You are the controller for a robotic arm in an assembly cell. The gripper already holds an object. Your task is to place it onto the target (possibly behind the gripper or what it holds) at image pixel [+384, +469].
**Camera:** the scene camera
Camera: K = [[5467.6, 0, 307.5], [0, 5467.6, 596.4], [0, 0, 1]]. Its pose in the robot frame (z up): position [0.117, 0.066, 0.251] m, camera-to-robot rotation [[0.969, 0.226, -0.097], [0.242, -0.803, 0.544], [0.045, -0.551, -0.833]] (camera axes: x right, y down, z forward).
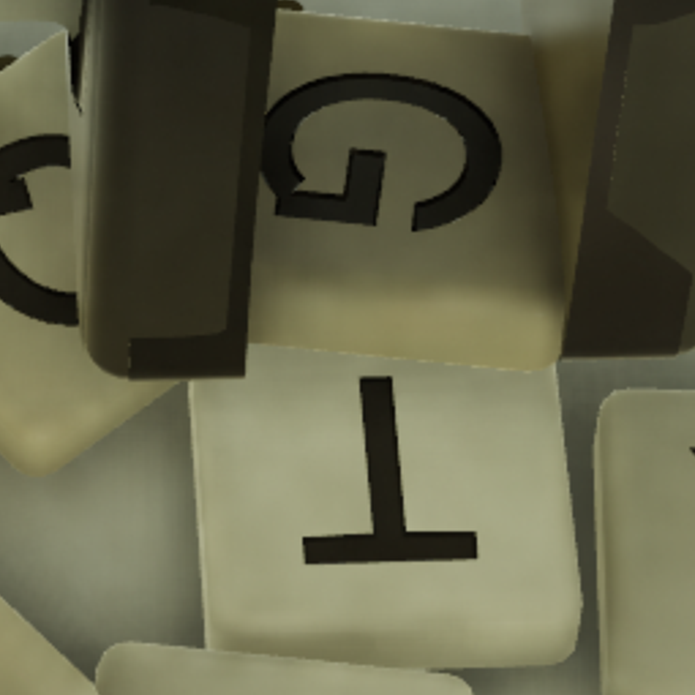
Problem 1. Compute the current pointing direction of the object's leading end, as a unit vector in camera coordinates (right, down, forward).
[-0.04, 0.66, 0.75]
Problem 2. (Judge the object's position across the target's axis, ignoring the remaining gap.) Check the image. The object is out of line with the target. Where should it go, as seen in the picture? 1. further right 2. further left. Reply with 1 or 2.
1
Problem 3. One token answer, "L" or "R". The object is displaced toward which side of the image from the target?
L
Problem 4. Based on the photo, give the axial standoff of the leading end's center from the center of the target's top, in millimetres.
20 mm
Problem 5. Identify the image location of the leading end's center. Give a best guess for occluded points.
(378, 219)
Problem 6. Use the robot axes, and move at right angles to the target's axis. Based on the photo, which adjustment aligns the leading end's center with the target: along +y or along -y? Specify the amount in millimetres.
0 mm
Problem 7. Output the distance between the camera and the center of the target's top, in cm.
27.7 cm
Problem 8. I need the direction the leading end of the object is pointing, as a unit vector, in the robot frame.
[0.04, -0.13, -0.99]
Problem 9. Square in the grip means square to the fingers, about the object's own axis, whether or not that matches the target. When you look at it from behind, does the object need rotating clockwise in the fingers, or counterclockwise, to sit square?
counterclockwise
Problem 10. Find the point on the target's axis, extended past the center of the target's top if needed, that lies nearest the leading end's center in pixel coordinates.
(408, 229)
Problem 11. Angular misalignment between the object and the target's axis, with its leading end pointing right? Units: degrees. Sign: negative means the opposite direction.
1.2
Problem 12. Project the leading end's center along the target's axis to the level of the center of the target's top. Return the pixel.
(356, 459)
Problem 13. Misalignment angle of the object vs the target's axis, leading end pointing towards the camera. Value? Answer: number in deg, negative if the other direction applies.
7.6
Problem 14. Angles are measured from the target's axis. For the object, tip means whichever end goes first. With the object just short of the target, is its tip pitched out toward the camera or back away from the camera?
Out toward the camera
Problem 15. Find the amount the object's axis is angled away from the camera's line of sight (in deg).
45.2°
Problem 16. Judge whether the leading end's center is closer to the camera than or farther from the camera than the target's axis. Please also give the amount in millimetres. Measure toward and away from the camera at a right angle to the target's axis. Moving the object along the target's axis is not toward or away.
0 mm
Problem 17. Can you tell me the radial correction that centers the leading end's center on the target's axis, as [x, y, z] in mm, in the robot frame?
[1.5, -0.2, 0.0]
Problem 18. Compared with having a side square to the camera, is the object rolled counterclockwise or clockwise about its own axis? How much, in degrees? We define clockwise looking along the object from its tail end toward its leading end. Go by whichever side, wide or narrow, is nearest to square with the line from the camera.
clockwise, 3.2°
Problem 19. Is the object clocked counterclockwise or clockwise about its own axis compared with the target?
clockwise
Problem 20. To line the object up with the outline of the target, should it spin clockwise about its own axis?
no
